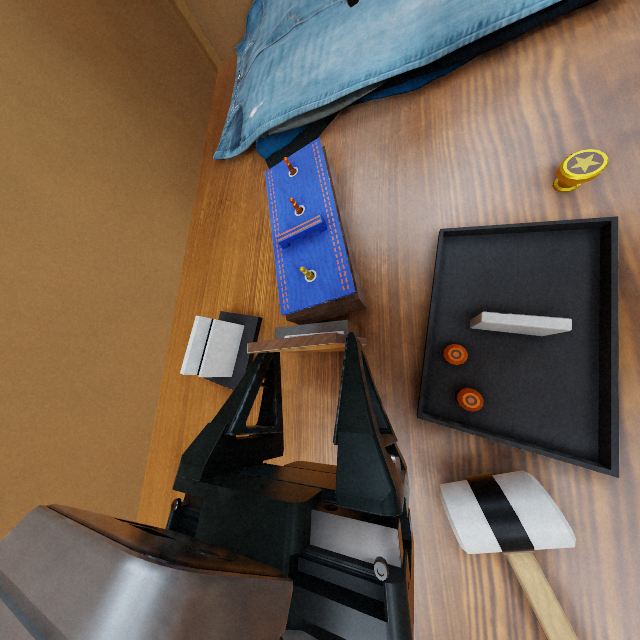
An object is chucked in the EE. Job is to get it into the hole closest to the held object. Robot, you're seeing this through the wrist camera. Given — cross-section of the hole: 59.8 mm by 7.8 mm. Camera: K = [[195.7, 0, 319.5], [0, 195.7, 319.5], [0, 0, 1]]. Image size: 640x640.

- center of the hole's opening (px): (312, 337)
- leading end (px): (338, 344)
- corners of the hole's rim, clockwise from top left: (289, 336), (337, 332), (338, 339), (289, 342)
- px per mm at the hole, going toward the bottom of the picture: 0.9
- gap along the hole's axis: 0.23 cm
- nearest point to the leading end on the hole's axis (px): (311, 337)
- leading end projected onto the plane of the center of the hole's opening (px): (339, 345)

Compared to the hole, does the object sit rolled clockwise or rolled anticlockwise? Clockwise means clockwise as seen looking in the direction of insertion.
anticlockwise

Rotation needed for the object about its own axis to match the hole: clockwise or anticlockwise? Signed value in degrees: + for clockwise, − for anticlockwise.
2

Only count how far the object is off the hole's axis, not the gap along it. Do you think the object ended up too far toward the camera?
Yes

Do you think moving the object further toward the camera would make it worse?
Yes

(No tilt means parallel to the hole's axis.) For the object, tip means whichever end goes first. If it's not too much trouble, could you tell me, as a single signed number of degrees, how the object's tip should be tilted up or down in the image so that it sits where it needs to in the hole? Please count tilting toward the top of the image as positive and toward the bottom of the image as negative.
-4°

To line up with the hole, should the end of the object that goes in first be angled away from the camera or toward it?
toward
